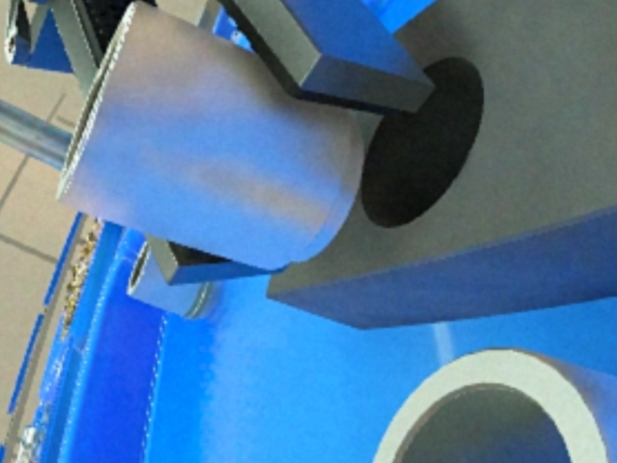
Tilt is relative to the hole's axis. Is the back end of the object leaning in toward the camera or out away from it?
toward
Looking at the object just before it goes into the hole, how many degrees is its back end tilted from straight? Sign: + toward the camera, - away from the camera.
+6°
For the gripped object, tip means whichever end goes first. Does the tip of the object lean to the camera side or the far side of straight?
It leans to the far side, by 6°.
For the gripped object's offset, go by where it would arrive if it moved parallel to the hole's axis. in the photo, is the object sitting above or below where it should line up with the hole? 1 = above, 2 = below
2
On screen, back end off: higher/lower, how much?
Lower, 3°
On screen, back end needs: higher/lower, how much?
Higher, 3°
